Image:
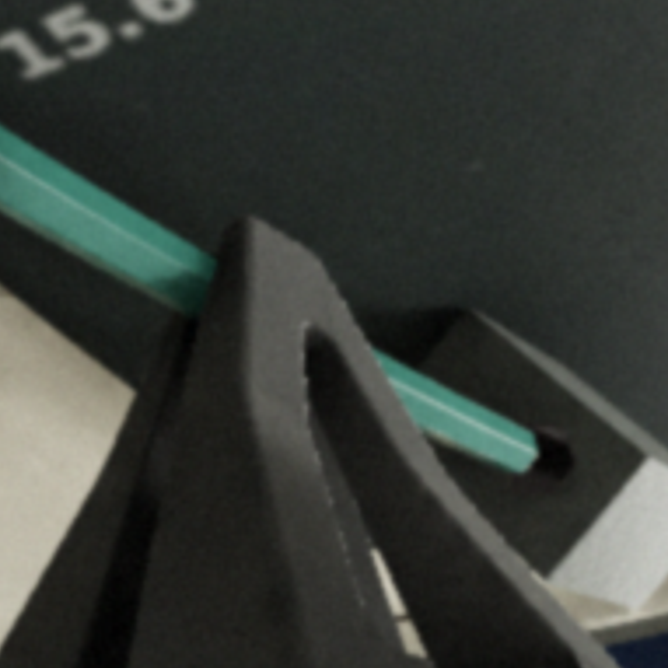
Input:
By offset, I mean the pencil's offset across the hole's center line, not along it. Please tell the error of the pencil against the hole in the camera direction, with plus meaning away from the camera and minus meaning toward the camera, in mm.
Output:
-1.9 mm
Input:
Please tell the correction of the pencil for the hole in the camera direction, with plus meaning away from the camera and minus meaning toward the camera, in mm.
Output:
+1.9 mm
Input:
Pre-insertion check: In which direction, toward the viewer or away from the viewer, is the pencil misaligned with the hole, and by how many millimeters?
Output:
Toward the viewer, 1.9 mm
